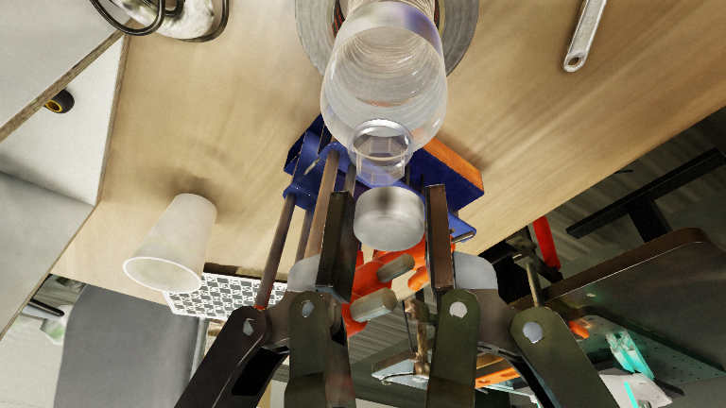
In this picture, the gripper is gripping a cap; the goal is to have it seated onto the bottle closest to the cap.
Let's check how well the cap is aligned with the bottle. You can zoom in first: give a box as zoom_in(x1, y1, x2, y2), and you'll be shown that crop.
zoom_in(300, 110, 430, 240)
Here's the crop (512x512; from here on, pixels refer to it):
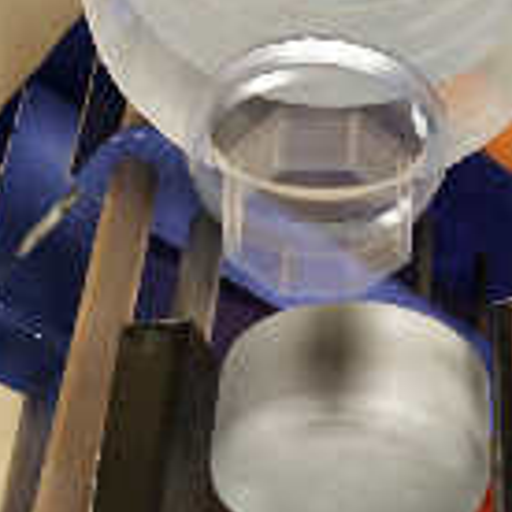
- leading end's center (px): (354, 390)
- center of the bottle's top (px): (317, 233)
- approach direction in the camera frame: [0.06, -0.75, 0.66]
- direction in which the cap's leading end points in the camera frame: [0.10, -0.79, 0.60]
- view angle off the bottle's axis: 43.2°
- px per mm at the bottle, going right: 9.2
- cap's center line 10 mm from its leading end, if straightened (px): (352, 472)
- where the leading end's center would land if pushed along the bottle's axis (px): (357, 232)

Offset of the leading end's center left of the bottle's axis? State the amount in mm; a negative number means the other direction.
-4

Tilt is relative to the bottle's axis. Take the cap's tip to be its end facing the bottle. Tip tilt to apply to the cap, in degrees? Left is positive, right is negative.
+2.0°

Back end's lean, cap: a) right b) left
b

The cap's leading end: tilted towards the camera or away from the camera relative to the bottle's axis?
towards
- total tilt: 4.5°
